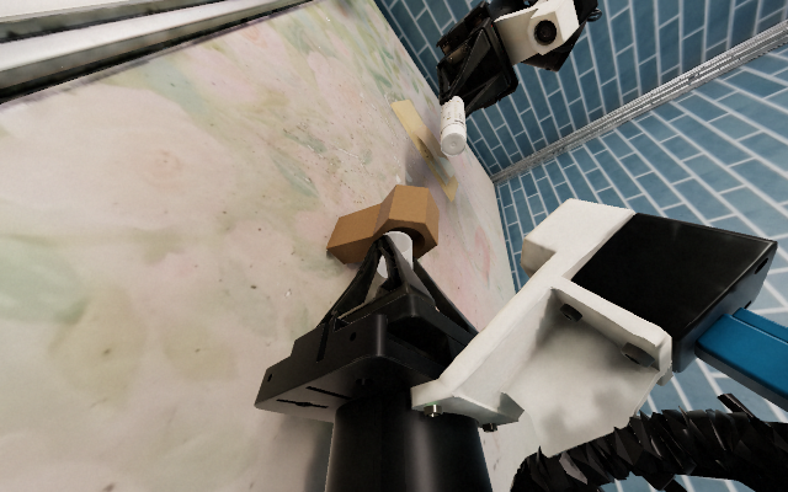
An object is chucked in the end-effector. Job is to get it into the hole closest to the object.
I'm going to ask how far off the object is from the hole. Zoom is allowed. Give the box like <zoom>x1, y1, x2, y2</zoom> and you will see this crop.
<zoom>340, 170, 470, 300</zoom>
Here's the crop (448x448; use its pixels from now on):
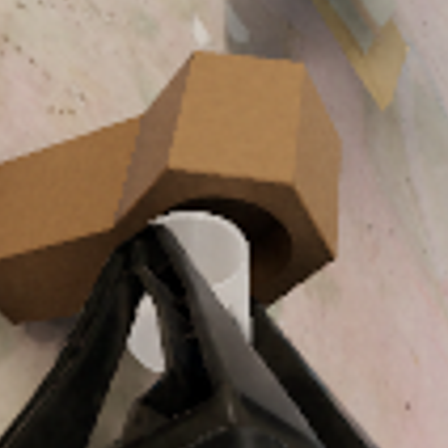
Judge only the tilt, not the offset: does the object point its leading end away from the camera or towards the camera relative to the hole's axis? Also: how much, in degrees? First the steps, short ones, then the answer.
Leading end at (190, 253)
10 mm back along its center line: (189, 286)
If it were straight, that would be at (184, 289)
The difference has a component of 2.9 px towards the camera
At about 2.75 px/mm, that's 2.9 / 2.75 = 1.1 mm
Its back end leans asin(1.1 / 10) = 6° that way, so its leading end points away from the camera
Final answer: 6 degrees away
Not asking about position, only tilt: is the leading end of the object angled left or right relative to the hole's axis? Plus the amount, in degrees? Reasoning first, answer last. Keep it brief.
Leading end at (190, 253)
10 mm back along its center line: (189, 286)
If it were straight, that would be at (184, 289)
The difference has a component of 5.3 px right
At about 4.64 px/mm, that's 5.3 / 4.64 = 1.1 mm
Its back end leans asin(1.1 / 10) = 6° that way, so its leading end points left
Final answer: 6 degrees left
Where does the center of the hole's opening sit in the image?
(222, 244)
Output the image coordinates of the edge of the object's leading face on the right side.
(247, 258)
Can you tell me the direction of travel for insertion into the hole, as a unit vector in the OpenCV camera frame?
[0.15, -0.77, 0.62]
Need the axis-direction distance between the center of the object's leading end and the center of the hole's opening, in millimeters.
2.2
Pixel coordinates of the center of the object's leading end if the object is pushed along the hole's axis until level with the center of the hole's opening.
(192, 246)
